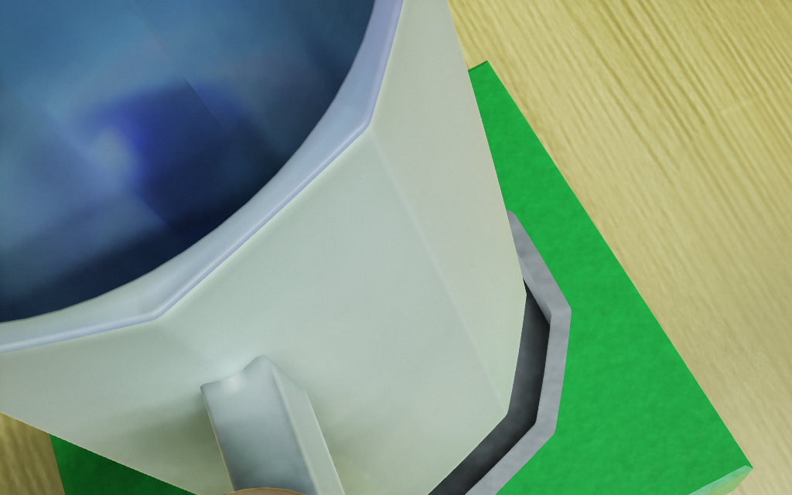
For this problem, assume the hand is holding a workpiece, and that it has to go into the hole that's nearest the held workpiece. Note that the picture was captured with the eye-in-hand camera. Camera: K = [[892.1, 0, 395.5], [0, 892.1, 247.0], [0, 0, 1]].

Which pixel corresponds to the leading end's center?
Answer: [335, 331]

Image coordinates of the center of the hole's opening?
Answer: [375, 343]

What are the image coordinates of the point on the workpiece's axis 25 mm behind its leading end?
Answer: [295, 285]

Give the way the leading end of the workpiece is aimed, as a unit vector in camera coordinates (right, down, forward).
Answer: [0.24, 0.43, 0.87]

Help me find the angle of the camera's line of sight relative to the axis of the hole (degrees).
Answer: 22

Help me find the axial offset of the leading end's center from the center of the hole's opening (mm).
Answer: 33

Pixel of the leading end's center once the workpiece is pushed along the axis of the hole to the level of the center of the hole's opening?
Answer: [370, 375]

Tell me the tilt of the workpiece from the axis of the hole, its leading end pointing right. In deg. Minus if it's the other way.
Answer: 3

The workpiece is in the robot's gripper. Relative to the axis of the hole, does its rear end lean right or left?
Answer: Left

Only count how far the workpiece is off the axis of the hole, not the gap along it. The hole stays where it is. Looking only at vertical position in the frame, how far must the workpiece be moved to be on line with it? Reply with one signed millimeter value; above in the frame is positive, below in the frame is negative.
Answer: +8 mm

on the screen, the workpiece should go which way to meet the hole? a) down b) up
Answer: b

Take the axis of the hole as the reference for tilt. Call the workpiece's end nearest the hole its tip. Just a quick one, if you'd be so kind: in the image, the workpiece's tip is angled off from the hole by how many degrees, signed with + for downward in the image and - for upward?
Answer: +2°

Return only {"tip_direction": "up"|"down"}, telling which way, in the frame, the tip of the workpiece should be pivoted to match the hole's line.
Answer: {"tip_direction": "up"}

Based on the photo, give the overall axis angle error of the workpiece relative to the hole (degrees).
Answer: 3
